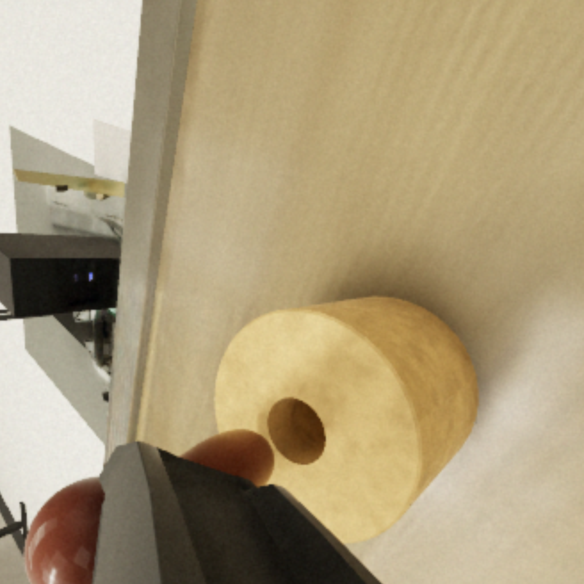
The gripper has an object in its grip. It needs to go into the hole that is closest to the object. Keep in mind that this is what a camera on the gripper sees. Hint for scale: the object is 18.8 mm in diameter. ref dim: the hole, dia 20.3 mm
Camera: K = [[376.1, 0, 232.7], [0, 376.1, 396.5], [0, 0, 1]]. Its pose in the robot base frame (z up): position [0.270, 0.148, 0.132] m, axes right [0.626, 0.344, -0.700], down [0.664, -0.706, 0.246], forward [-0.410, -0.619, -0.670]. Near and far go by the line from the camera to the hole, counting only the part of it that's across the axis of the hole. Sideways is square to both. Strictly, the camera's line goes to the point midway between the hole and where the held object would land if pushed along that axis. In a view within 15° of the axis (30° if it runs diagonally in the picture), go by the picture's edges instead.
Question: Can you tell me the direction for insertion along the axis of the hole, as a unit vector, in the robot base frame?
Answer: [0.00, 0.00, -1.00]

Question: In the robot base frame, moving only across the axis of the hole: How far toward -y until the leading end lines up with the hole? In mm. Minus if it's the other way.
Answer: -11.4

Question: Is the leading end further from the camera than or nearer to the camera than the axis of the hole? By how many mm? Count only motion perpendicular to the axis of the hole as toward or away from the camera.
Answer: further, 12.1 mm

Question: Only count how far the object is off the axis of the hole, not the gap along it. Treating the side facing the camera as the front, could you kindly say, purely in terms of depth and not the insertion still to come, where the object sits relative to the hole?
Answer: Behind it

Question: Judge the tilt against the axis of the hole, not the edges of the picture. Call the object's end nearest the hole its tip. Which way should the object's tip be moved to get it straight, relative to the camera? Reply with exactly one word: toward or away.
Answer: toward
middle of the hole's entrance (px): (294, 431)
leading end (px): (248, 457)
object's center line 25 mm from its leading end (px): (213, 477)
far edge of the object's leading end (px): (225, 469)
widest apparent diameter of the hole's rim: 71 px
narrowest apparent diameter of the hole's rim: 53 px
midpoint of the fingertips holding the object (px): (141, 532)
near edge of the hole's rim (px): (319, 418)
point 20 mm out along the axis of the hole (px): (248, 455)
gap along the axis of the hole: 10.0 mm
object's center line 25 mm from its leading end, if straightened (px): (181, 493)
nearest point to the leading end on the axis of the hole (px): (273, 442)
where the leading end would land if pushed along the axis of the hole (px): (269, 446)
